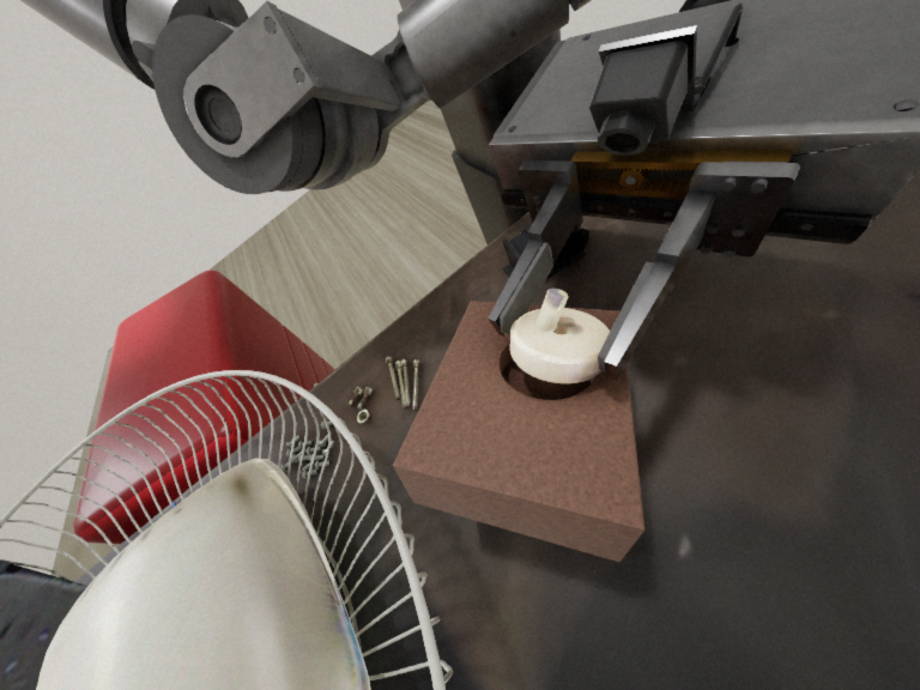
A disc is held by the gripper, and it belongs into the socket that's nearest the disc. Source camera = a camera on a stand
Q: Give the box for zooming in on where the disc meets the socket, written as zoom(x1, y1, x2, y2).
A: zoom(400, 210, 640, 450)
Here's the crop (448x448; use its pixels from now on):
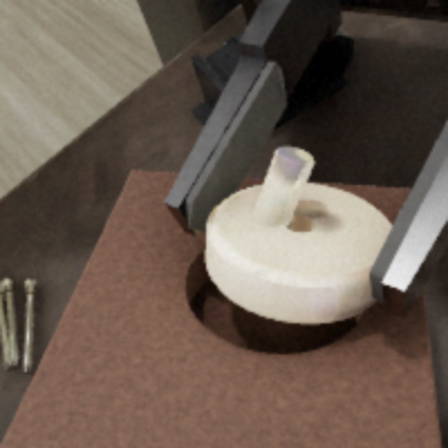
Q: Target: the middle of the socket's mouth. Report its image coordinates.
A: (272, 284)
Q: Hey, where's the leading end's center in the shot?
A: (293, 266)
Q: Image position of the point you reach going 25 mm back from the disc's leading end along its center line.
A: (306, 173)
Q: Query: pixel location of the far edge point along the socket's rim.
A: (278, 229)
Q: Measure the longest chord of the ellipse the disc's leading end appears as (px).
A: 182 px
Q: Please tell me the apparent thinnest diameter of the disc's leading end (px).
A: 105 px
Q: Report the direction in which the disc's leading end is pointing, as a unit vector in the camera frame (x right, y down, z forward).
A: [0.07, 0.81, 0.59]
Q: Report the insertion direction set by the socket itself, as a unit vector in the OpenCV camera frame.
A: [0.13, 0.74, 0.66]
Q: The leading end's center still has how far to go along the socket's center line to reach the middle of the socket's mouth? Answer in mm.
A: 5.2 mm
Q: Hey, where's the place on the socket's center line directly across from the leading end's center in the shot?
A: (273, 269)
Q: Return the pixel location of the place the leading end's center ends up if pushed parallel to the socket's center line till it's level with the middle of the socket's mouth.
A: (291, 282)
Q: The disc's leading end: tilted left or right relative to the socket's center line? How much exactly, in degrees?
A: left, 1.6°
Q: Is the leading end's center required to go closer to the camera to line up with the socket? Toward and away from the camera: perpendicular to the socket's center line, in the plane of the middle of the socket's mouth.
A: yes
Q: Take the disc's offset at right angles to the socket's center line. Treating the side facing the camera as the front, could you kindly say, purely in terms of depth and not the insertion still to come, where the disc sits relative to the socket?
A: Behind it
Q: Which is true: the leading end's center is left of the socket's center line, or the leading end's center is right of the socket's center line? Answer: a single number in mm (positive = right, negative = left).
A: 4.4
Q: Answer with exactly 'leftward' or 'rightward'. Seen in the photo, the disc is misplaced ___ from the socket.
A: rightward
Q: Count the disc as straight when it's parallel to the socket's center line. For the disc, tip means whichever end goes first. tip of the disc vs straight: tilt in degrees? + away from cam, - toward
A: -6.5°
